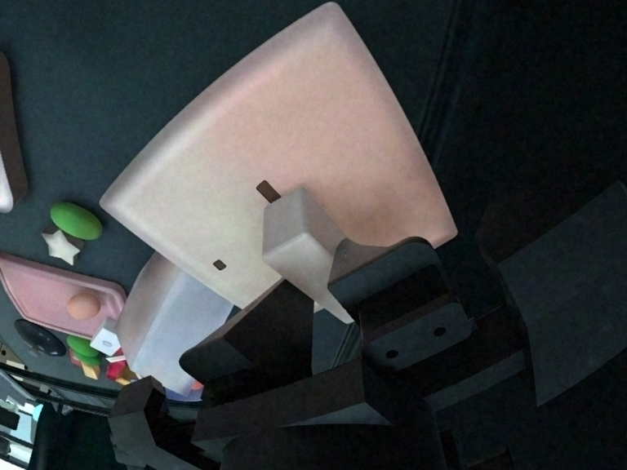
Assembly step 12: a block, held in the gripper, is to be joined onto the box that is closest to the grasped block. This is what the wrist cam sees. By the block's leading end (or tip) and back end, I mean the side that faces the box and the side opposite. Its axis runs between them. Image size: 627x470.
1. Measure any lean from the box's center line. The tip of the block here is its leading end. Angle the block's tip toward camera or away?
away
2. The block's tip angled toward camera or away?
toward
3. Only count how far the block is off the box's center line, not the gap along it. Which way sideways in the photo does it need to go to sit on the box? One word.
left
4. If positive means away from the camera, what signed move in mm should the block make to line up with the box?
-12.3 mm
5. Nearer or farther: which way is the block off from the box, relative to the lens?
Farther
